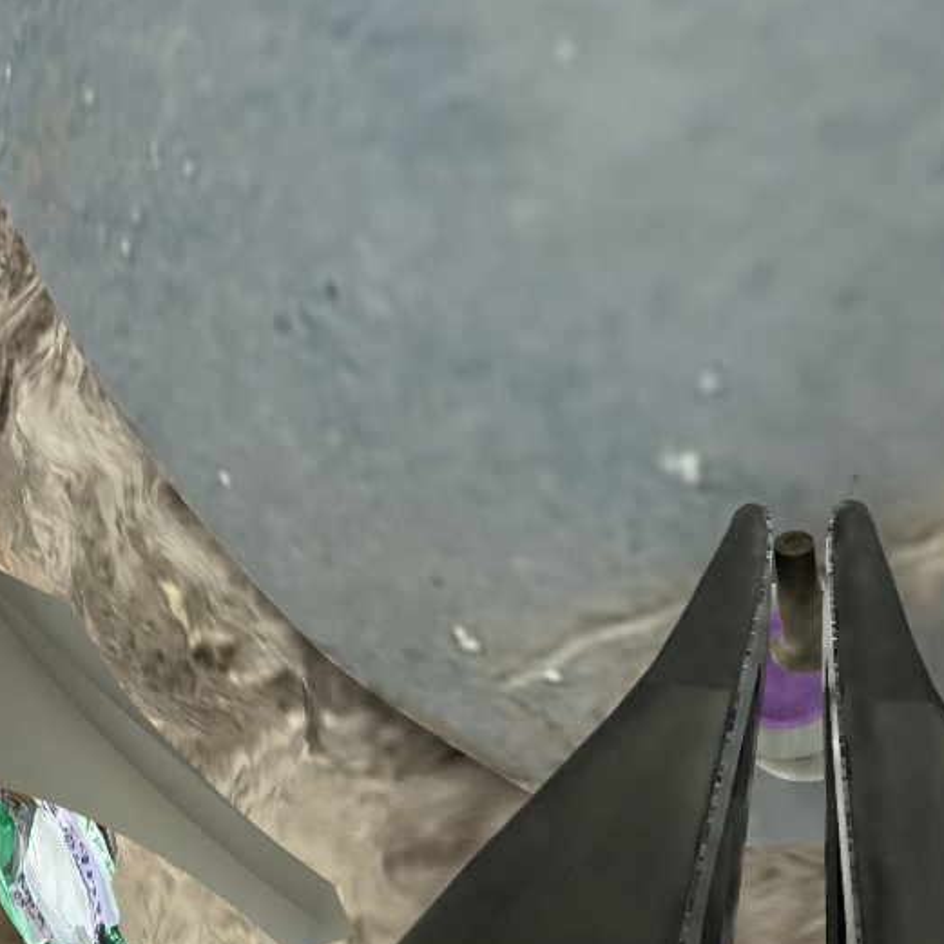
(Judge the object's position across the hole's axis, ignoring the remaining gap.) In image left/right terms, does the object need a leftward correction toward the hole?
Yes
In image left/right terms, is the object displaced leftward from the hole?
No
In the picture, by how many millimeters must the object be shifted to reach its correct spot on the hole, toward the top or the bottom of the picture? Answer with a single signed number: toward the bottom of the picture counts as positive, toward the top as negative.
+1.6 mm
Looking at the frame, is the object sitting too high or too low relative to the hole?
Too high
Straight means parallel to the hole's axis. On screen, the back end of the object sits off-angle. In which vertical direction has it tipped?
Up
